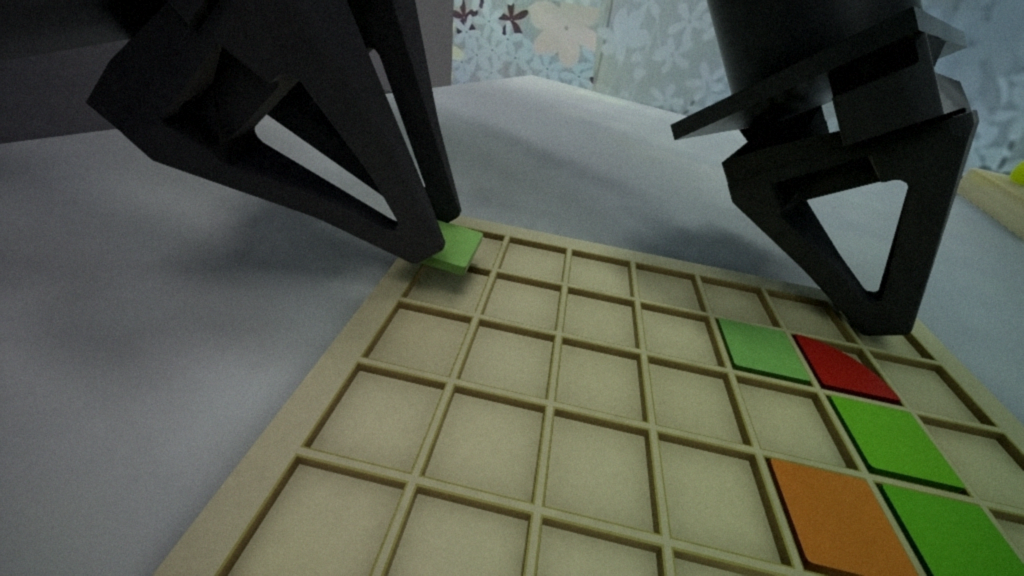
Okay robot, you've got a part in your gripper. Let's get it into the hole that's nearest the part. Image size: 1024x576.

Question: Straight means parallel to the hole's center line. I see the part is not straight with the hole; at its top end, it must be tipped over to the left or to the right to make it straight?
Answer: It must be tipped to the left.

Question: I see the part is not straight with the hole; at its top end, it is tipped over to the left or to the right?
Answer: It is tipped to the right.

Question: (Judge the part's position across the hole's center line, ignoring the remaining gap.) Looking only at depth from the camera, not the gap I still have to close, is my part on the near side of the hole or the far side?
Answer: It's on the far side.

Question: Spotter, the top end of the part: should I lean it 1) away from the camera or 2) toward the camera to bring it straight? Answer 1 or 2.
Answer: 1

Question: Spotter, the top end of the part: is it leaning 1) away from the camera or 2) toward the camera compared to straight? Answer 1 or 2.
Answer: 2

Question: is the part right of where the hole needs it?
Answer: no

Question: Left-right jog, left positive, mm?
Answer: -3.5 mm
